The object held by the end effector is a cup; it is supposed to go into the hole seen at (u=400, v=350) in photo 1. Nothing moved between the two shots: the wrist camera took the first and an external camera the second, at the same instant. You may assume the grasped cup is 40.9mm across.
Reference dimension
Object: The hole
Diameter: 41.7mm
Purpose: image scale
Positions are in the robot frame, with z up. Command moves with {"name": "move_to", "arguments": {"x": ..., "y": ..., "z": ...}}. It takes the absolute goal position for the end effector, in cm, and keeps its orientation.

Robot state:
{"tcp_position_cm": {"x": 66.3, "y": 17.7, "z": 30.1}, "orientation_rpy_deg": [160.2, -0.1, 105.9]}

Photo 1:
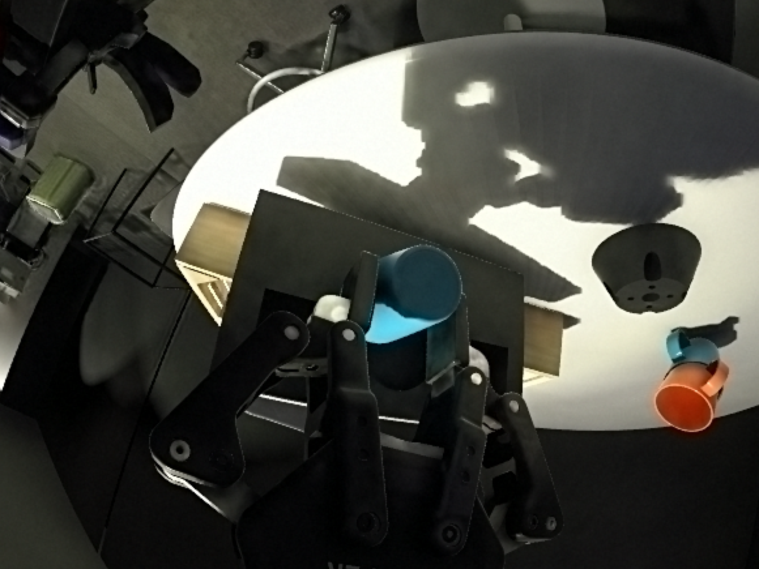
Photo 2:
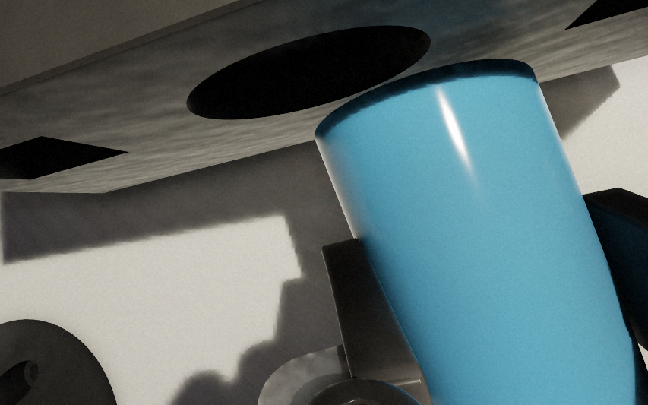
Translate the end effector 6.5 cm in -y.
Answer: {"name": "move_to", "arguments": {"x": 66.3, "y": 11.2, "z": 30.1}}
